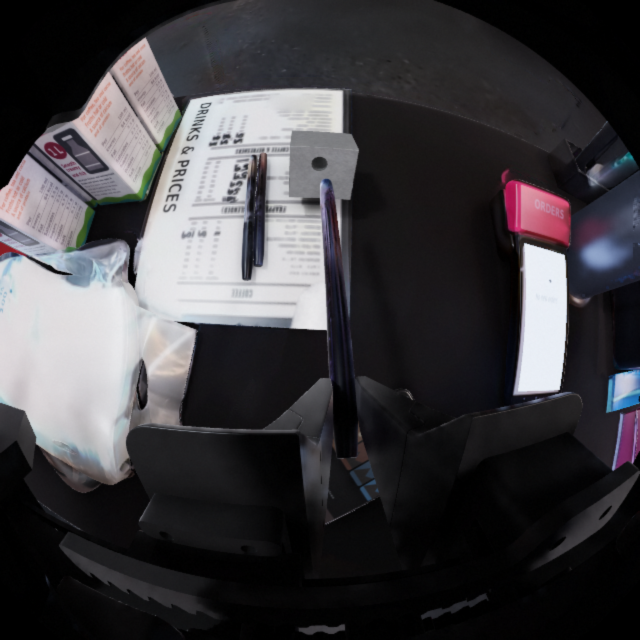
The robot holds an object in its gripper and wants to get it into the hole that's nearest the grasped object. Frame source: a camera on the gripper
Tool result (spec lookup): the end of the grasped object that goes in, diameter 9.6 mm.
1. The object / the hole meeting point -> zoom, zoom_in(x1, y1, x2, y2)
zoom_in(260, 130, 360, 230)
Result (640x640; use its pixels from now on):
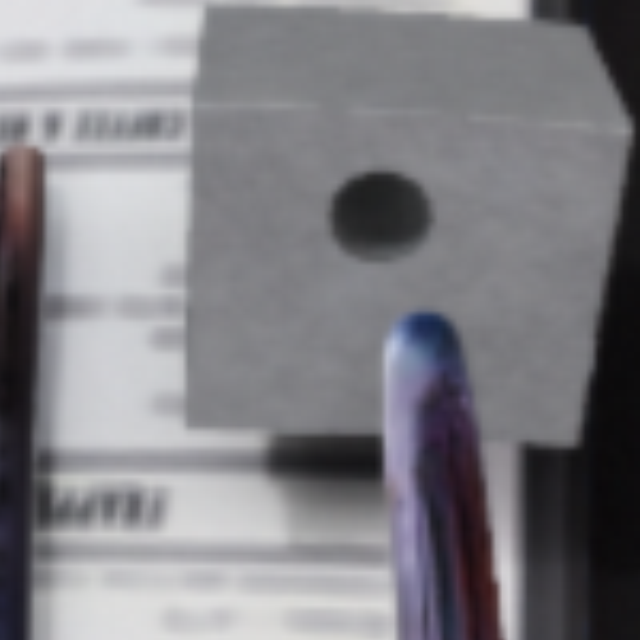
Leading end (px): (422, 338)
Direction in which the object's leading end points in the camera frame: [-0.04, -0.87, 0.49]
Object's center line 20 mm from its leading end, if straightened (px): (435, 431)
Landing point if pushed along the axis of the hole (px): (404, 210)
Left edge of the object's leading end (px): (385, 342)
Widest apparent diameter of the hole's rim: 106 px
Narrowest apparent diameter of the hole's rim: 91 px
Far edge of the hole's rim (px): (386, 262)
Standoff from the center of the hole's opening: 35.1 mm
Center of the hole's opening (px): (380, 217)

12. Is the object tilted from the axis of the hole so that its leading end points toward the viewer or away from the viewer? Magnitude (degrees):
Toward, 5°

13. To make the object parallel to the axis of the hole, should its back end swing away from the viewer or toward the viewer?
Toward
